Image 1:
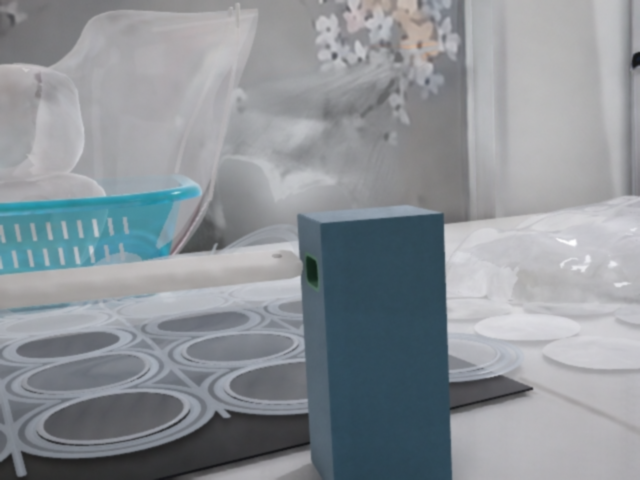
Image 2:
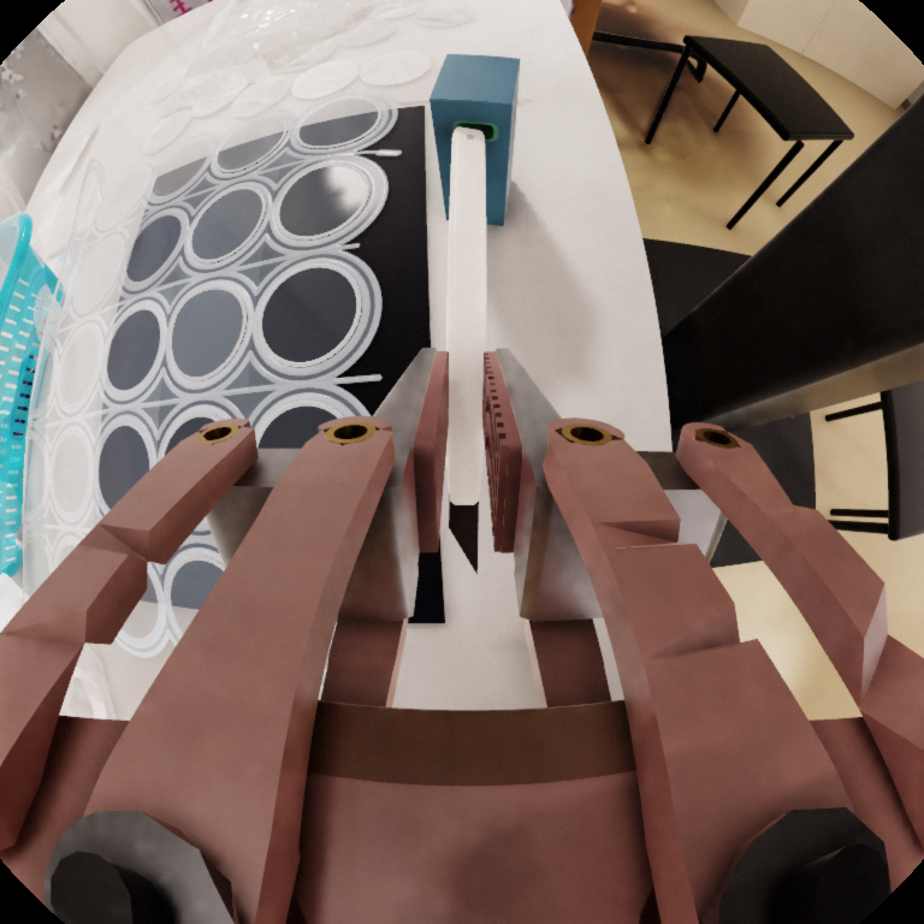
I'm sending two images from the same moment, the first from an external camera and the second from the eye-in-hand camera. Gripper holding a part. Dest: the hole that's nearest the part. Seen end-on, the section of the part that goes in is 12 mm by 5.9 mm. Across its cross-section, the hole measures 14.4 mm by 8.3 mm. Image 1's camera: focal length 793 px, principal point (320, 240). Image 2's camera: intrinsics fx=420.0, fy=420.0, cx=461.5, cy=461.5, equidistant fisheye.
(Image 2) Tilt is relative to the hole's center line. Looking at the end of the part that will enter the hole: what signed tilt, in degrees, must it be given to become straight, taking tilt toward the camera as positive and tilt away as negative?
3°
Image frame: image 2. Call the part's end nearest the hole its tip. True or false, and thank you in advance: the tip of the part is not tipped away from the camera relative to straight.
False
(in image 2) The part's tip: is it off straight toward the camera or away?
Away, by 3°.
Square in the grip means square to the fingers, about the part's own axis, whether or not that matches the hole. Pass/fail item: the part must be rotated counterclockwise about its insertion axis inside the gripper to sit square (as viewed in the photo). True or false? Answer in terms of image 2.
True
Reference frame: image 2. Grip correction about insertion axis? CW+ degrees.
-13°
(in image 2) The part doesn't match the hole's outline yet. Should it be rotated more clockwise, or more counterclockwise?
It should be rotated more counterclockwise.
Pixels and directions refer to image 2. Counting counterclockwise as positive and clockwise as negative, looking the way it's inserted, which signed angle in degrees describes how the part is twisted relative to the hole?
-15°
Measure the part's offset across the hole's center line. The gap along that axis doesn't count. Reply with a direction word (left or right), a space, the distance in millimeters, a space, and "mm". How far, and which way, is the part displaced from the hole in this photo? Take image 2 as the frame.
left 2.5 mm
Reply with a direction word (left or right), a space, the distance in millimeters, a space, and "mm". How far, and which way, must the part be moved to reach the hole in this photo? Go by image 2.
right 2.5 mm
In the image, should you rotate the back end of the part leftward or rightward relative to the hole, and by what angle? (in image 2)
Leftward, 8°
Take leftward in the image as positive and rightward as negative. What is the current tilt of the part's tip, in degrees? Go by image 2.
8°
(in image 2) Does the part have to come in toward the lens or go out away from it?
out
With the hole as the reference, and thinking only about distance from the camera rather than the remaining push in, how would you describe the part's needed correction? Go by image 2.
Further from the camera
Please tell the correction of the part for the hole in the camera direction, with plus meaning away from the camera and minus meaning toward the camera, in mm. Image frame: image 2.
+2.3 mm
